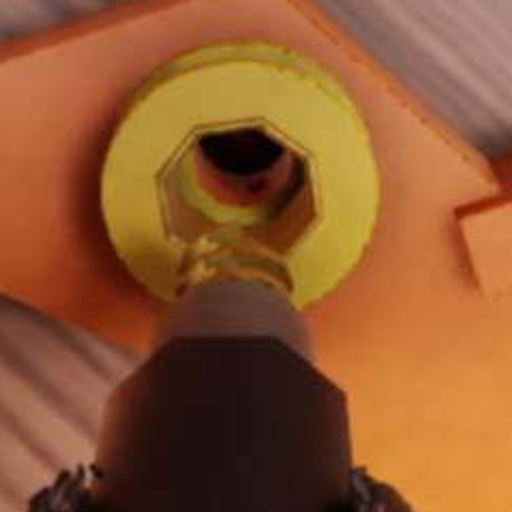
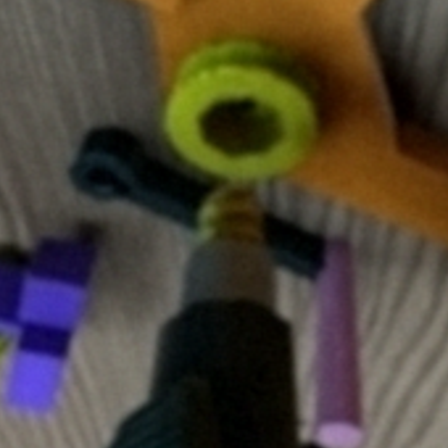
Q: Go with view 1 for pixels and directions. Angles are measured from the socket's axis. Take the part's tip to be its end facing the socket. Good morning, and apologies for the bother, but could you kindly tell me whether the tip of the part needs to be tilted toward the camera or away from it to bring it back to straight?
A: Away
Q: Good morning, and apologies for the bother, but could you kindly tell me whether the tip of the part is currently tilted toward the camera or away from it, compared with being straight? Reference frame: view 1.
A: Toward
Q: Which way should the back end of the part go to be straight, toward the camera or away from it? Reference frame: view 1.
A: Toward the camera, by 7°.
